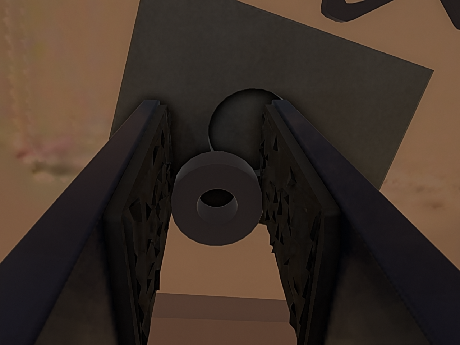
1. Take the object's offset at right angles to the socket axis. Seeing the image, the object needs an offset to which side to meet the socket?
The right
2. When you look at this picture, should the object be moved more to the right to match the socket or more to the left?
right
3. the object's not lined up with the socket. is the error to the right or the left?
to the left
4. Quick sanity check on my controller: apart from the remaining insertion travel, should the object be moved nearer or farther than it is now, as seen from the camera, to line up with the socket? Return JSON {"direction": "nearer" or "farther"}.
{"direction": "nearer"}
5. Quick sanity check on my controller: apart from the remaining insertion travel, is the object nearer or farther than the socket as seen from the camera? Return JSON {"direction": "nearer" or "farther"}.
{"direction": "farther"}
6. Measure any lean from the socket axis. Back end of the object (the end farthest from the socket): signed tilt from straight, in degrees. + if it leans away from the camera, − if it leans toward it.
6°
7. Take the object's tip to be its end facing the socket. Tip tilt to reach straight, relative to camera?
6° away from the camera.
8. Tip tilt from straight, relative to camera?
6° toward the camera.
